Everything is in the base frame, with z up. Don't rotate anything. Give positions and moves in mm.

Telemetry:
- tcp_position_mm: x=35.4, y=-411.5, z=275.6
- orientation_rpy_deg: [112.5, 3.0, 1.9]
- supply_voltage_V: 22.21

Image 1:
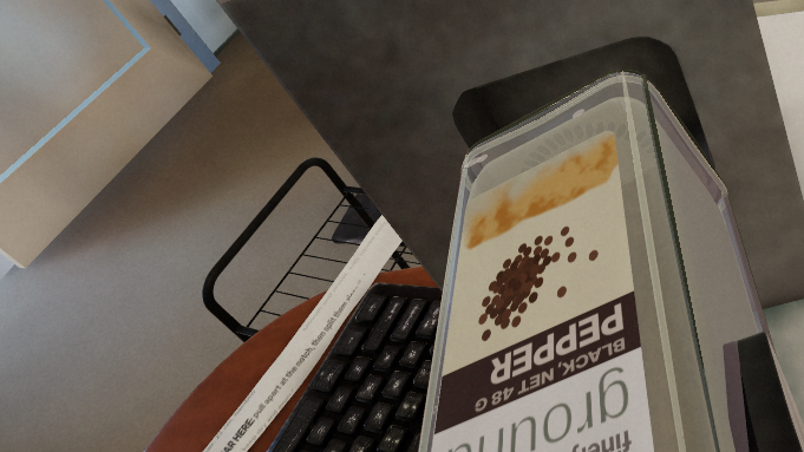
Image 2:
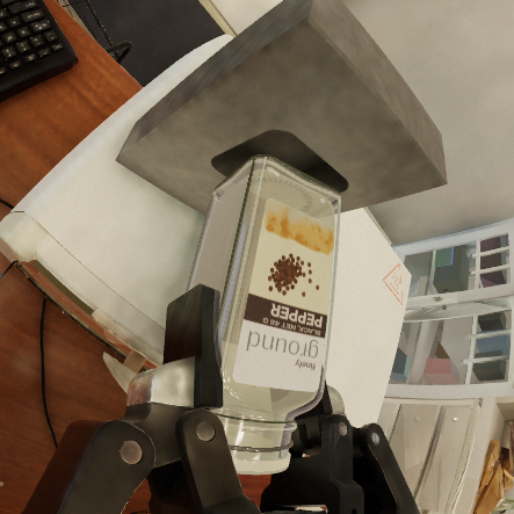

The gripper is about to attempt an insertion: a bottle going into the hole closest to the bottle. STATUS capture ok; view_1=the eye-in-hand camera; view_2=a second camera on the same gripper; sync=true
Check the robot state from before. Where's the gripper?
x=35.4, y=-411.5, z=275.6
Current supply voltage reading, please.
22.21 V
